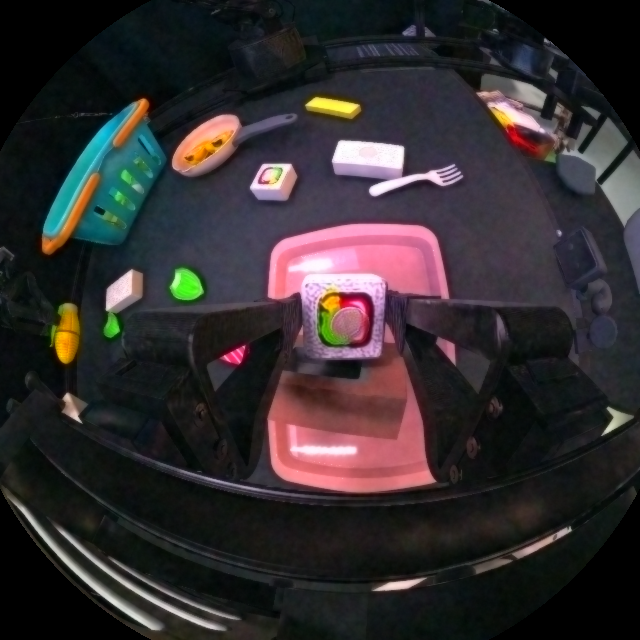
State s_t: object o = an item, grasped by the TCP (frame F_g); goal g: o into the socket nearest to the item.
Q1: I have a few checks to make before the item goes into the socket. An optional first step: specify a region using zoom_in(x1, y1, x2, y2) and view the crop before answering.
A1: zoom_in(250, 240, 450, 440)
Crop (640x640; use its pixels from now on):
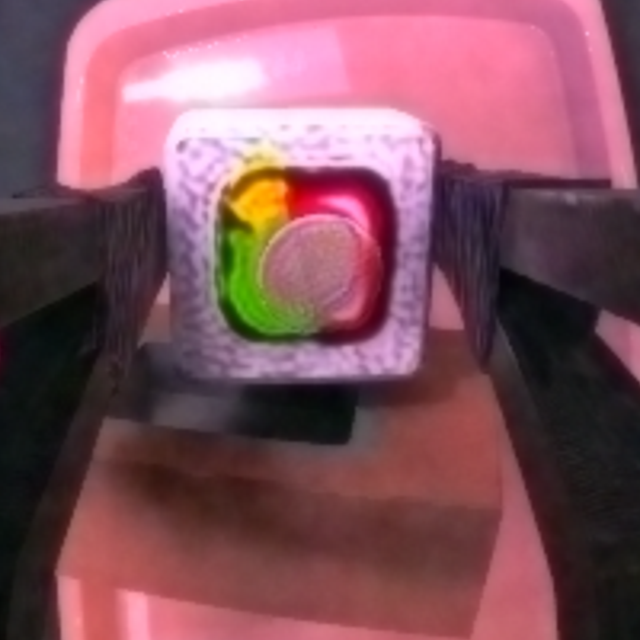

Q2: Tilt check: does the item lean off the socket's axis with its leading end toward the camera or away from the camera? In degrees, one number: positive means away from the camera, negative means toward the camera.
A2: -8

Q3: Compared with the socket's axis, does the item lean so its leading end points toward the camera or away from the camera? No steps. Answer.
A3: Toward

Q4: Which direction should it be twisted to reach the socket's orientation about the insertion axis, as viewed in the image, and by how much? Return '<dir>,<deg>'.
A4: clockwise,15

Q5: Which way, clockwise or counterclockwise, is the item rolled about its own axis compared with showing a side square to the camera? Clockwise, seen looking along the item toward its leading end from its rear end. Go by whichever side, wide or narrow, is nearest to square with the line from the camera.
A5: Counterclockwise

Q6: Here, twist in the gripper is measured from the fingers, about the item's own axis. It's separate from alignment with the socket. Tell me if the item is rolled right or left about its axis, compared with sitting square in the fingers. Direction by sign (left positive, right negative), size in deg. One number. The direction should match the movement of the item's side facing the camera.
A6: -6

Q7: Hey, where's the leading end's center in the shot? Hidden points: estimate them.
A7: (295, 359)

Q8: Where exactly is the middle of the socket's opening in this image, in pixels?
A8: (234, 389)

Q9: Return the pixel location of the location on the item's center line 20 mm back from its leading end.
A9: (298, 235)

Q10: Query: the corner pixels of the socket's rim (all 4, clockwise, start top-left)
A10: (143, 340), (364, 363), (348, 448), (93, 415)

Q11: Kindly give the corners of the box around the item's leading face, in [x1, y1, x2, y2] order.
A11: [176, 333, 423, 388]

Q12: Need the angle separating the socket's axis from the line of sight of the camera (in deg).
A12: 56

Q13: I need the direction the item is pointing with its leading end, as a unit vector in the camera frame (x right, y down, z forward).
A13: [0.01, 0.96, 0.27]

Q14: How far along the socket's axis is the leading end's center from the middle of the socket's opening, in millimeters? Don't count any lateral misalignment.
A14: 6 mm

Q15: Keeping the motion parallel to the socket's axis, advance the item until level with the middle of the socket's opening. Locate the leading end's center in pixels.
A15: (294, 390)

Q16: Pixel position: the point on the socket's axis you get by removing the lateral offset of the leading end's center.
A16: (234, 357)

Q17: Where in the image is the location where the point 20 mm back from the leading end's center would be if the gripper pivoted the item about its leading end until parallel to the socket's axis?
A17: (297, 241)
